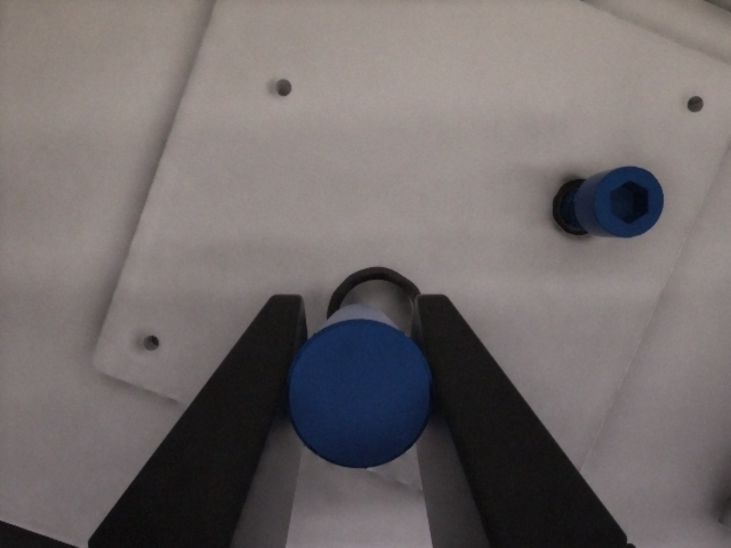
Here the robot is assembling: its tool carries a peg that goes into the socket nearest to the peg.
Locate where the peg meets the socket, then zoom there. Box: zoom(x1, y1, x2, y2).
zoom(190, 178, 560, 548)
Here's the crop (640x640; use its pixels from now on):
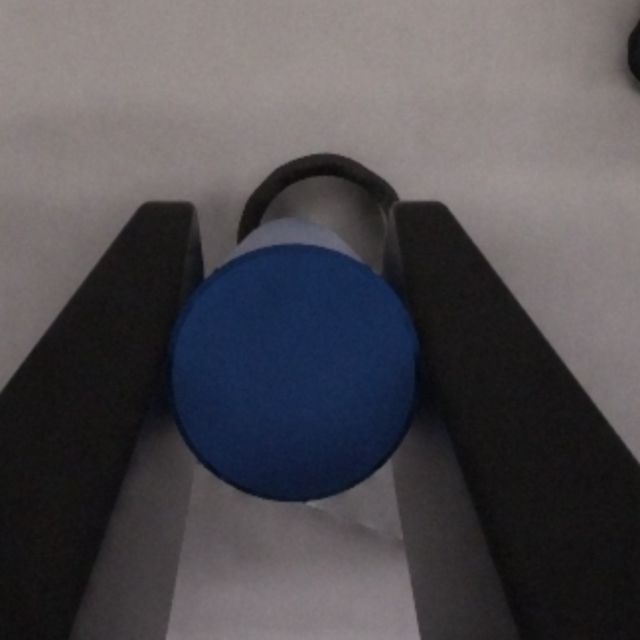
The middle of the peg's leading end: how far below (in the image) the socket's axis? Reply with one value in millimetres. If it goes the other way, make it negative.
4.2
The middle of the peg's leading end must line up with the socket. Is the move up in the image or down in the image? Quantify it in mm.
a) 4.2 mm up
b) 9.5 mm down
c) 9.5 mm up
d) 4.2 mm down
a
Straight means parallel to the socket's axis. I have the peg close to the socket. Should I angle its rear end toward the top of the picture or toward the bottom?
Bottom
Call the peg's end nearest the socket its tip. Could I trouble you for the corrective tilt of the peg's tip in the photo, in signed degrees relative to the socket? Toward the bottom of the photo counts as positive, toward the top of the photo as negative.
-7.0°
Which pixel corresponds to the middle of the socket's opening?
[324, 242]
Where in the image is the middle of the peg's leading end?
[292, 282]
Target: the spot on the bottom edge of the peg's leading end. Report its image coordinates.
[292, 348]
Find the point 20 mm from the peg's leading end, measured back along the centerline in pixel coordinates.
[293, 305]
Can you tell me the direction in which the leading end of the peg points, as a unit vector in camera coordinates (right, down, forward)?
[-0.02, 0.03, 1.00]
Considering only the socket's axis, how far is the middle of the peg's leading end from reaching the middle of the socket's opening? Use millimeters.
Can't tell exactly when looking along the axis: about 0 to 11 mm. A side view would settle it.
